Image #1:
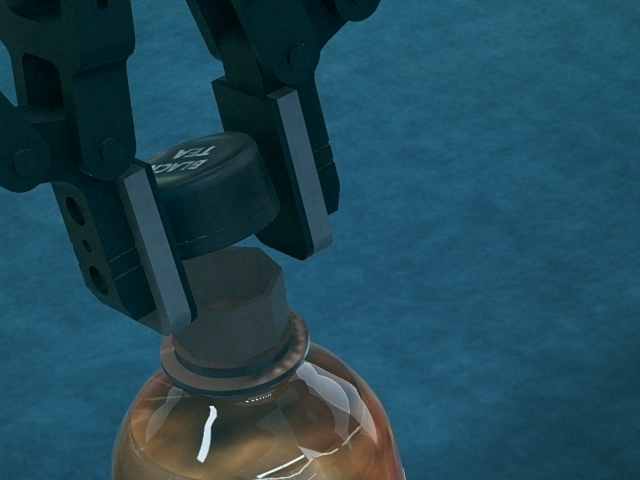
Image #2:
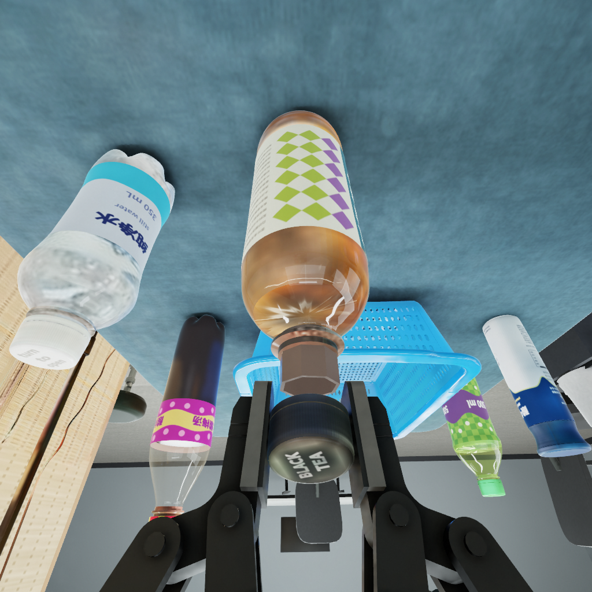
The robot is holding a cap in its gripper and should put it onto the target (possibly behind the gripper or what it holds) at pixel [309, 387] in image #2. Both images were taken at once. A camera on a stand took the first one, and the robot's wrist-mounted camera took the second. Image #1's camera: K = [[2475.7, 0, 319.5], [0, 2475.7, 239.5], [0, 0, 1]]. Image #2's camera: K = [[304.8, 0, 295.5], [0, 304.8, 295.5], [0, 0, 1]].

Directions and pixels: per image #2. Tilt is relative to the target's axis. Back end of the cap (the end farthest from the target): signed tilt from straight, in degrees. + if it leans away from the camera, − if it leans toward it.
-20°
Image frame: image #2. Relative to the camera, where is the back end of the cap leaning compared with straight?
Toward the camera
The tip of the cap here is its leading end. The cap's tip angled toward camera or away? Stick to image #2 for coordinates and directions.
away
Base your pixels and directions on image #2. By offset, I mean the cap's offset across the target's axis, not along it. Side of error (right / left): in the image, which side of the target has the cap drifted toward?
Left
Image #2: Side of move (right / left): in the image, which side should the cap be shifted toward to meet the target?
Right
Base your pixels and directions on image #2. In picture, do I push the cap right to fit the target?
Yes
